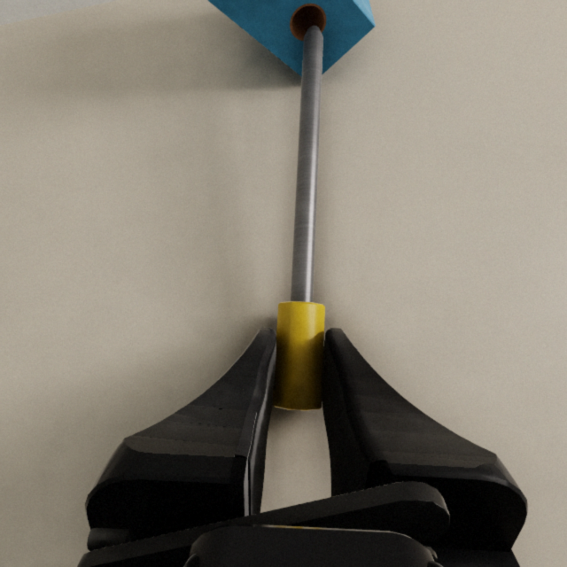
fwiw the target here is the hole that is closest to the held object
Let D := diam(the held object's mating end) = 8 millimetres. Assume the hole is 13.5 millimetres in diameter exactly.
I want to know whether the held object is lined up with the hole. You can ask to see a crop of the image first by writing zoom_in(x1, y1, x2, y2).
zoom_in(230, 0, 370, 140)
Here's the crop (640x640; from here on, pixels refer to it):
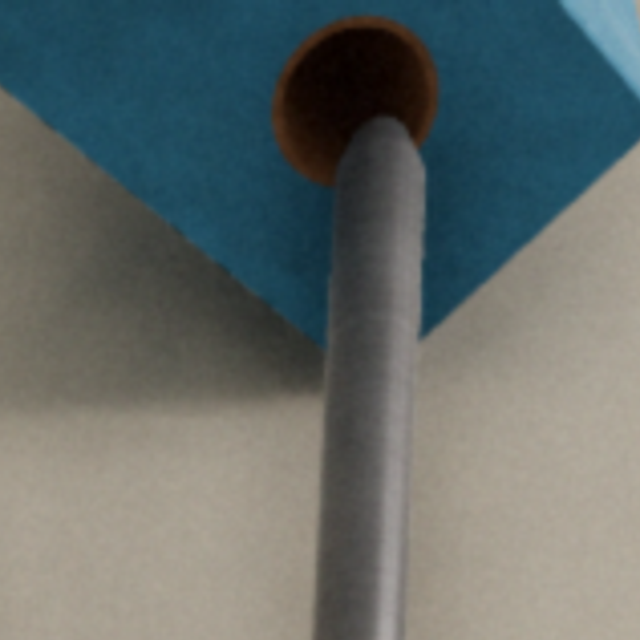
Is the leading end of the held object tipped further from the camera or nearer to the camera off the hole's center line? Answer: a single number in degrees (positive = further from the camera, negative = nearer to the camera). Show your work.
Leading end at [381, 139]
30 mm back along its center line: [368, 433]
If it were straight, that would be at [425, 391]
The difference has a component of 31.5 px further from the camera
At about 9.62 px/mm, that's 31.5 / 9.62 = 3.3 mm
Its rear end leans asin(3.3 / 30) = 6° that way, so its leading end points nearer to the camera
So: -6
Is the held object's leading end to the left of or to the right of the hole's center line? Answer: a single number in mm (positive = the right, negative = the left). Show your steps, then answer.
Leading end at [381, 139], hole at [355, 106]
Gap along the axis ≈ 4.4 mm
Pushed straight in, it lands at [375, 104]
Its miss has a component of 20.8 px to the right
Scale that way ≈ 11.33 px/mm
Offset = 20.8 / 11.33 = 1.8 mm
So: 1.8
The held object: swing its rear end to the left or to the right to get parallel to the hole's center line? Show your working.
Leading end at [381, 139]
30 mm back along its center line: [368, 433]
If it were straight, that would be at [425, 391]
The difference has a component of 64.2 px to the left
At about 12.0 px/mm, that's 64.2 / 12.0 = 5.4 mm
Its rear end leans asin(5.4 / 30) = 10° that way, so its leading end points to the right
So: right
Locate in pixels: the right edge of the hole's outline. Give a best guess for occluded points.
[428, 83]
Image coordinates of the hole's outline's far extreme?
[367, 176]
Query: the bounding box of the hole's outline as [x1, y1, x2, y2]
[281, 26, 428, 179]
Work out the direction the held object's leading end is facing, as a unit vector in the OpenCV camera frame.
[0.05, -0.98, 0.19]
